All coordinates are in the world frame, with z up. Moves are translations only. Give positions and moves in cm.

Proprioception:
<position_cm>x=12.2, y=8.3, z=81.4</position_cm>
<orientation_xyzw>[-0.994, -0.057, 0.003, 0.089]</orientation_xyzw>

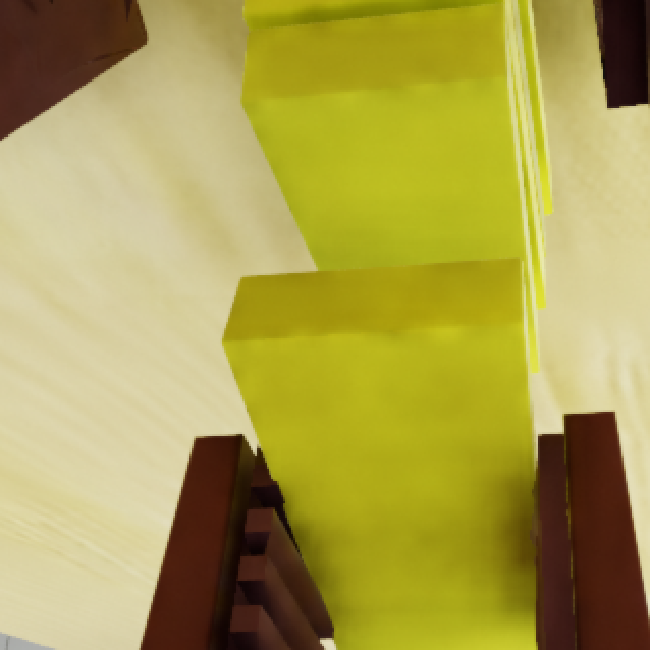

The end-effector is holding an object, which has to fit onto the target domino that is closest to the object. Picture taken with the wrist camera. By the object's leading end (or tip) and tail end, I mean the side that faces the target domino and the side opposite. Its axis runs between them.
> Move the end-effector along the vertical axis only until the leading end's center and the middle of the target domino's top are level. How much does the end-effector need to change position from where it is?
x=0.0, y=0.0, z=-2.2
